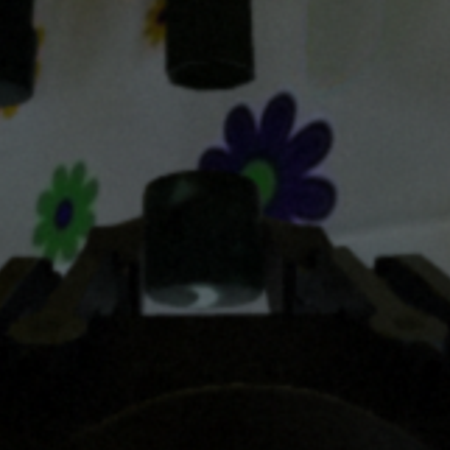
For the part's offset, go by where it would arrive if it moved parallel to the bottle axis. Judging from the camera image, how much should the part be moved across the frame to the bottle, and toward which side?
3.3 mm toward the right

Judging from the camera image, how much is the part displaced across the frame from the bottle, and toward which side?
3.3 mm toward the left

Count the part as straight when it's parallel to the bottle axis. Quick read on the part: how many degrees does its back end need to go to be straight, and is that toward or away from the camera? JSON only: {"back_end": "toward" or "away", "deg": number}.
{"back_end": "away", "deg": 7}

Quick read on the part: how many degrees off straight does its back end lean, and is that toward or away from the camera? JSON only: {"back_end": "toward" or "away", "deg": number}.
{"back_end": "toward", "deg": 7}
